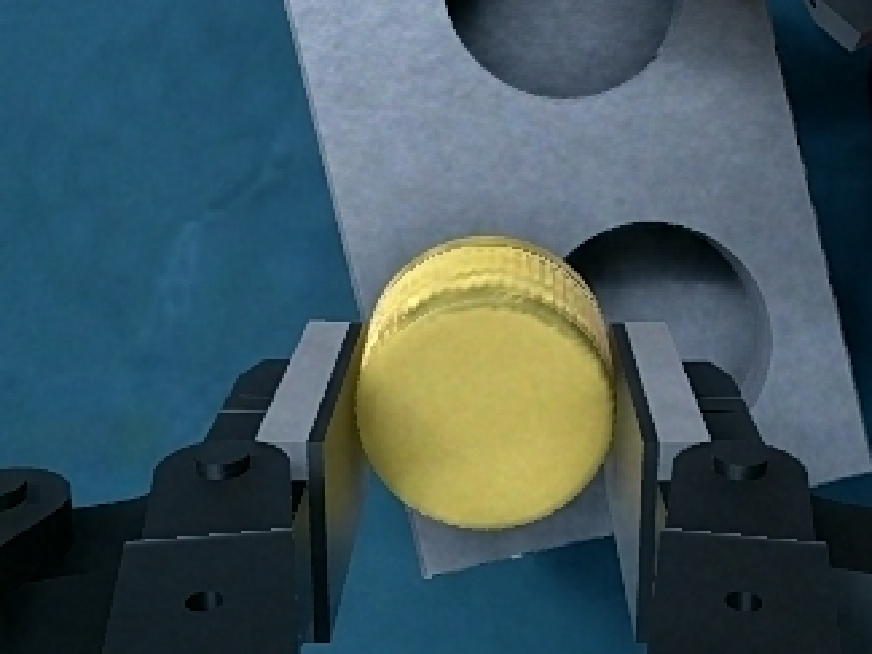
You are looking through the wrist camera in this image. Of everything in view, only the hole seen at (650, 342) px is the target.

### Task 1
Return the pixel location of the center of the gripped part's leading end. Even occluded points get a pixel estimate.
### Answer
(487, 350)
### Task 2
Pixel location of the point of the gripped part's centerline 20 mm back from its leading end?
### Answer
(486, 416)
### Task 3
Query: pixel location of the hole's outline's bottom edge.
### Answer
(650, 463)
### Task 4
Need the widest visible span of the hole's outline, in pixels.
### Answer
243 px
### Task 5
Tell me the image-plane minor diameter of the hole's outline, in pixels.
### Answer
240 px
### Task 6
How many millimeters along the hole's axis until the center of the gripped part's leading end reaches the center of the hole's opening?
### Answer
Hard to tell when looking along the axis: about 0 to 19 mm. A side view would settle it.
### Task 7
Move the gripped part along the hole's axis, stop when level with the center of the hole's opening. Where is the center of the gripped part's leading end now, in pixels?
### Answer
(488, 340)
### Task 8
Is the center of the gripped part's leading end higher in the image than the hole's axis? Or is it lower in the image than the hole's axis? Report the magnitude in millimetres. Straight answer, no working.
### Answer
higher, 0.3 mm
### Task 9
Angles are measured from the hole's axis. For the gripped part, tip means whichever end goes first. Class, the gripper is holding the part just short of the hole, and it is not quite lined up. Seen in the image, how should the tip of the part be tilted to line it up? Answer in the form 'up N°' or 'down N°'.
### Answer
down 15°
